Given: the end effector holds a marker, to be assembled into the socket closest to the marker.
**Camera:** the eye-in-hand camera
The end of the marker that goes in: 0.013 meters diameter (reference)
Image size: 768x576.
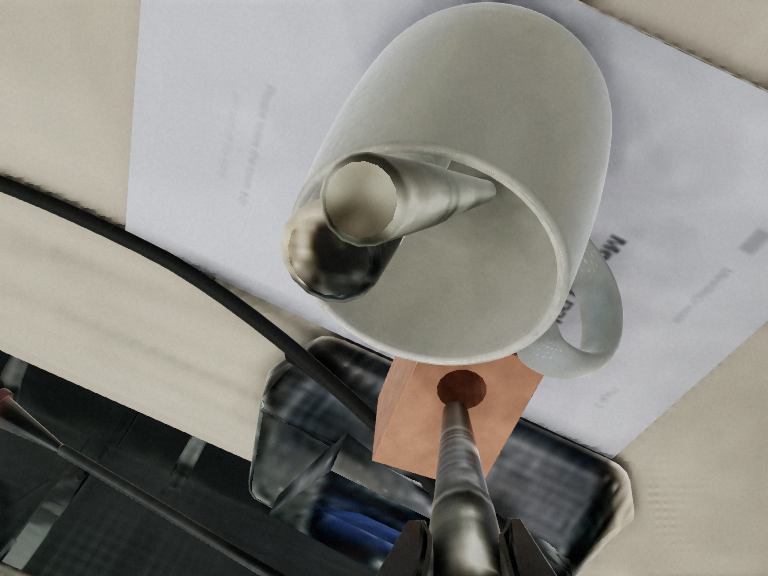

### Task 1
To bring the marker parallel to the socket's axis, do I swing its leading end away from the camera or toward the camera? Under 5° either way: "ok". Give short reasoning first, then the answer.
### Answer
Leading end at (455, 411)
50 mm back along its center line: (459, 472)
If it were straight, that would be at (460, 510)
The difference has a component of 33.2 px toward the camera
At about 2.33 px/mm, that's 33.2 / 2.33 = 14.2 mm
Its back end leans asin(14.2 / 50) = 16° that way, so its leading end points away from the camera
=> Toward
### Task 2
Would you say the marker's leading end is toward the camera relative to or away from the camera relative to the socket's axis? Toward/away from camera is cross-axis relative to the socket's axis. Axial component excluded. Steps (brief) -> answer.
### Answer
Leading end at (455, 411), socket at (461, 389)
Gap along the axis ≈ 3.9 mm
Pushed straight in, it lands at (454, 405)
Its miss has a component of 14.9 px away from the camera
Scale that way ≈ 2.08 px/mm
Offset = 14.9 / 2.08 = 7.2 mm
=> Away
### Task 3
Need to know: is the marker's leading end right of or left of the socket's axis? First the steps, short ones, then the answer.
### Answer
Leading end at (455, 411), socket at (461, 389)
Gap along the axis ≈ 3.9 mm
Pushed straight in, it lands at (454, 405)
Its miss has a component of 7.9 px left
Scale that way ≈ 2.61 px/mm
Offset = 7.9 / 2.61 = 3.0 mm
=> Left
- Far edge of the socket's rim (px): (462, 409)
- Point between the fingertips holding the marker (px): (468, 547)
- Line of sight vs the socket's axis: 37°
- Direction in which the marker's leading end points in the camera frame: [0.07, -0.21, 0.97]
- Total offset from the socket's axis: 7.8 mm
